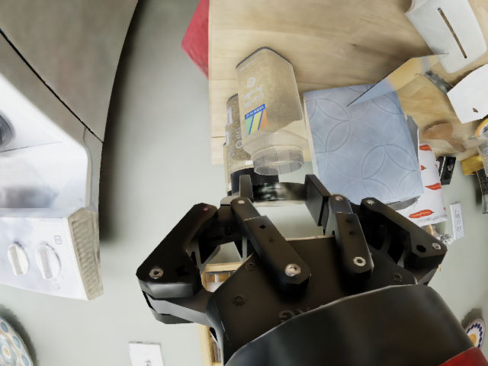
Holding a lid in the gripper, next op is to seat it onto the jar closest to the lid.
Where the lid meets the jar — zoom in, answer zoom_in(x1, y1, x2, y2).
zoom_in(200, 120, 320, 240)
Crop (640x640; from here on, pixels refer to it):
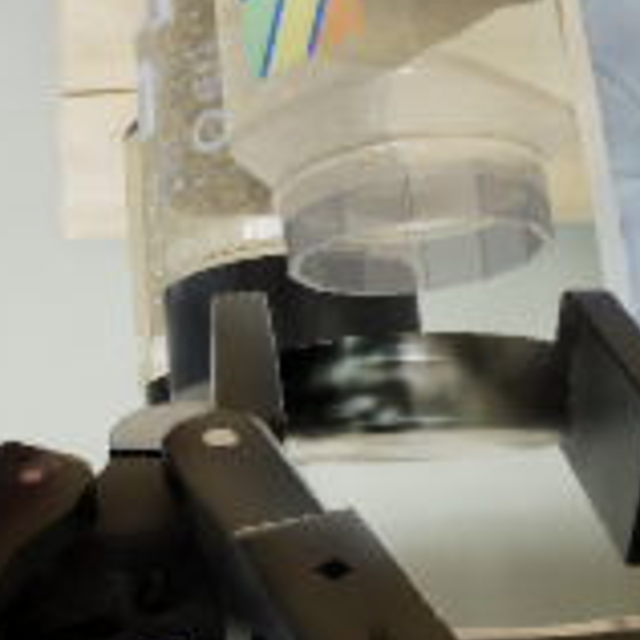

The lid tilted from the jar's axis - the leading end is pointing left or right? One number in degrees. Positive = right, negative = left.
+3

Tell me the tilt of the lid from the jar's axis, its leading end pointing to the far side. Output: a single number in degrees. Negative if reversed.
-1

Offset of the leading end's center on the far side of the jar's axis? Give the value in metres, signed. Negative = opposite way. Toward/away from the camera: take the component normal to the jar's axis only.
-0.0029

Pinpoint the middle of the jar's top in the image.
(420, 259)

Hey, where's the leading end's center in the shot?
(411, 363)

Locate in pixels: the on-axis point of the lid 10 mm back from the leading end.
(414, 436)

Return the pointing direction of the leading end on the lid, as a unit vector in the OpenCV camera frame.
[-0.02, -0.98, 0.20]

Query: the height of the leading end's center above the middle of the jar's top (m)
0.0154

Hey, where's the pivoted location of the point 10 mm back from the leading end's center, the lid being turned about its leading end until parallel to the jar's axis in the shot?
(418, 435)

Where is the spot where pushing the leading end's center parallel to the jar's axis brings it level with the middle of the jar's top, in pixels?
(398, 256)
